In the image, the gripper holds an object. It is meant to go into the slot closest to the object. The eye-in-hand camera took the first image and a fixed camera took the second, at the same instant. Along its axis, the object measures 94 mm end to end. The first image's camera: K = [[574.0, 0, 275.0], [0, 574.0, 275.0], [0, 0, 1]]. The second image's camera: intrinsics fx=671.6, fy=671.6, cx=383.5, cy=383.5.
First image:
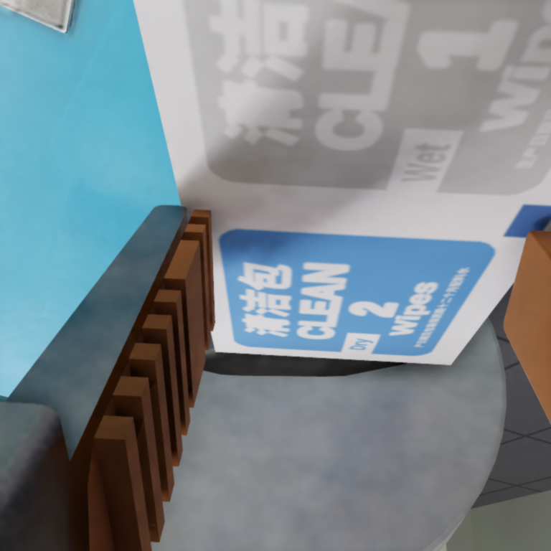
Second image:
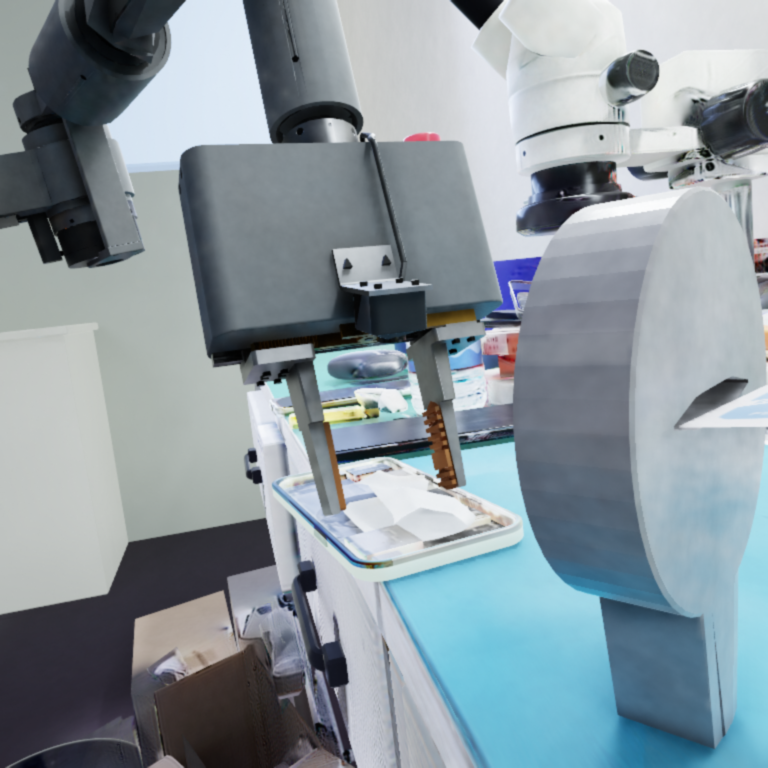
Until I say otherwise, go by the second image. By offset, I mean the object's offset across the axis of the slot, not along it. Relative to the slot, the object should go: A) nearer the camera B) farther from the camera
B
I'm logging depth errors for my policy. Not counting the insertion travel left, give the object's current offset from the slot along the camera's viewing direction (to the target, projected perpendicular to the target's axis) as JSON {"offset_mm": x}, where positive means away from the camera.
{"offset_mm": -10.4}
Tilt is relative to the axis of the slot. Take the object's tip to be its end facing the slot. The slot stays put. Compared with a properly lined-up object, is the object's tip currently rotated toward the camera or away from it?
The tip is rotated 8° away from the camera.
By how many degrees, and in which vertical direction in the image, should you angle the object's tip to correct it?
4° up
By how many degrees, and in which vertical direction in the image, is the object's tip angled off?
4° down
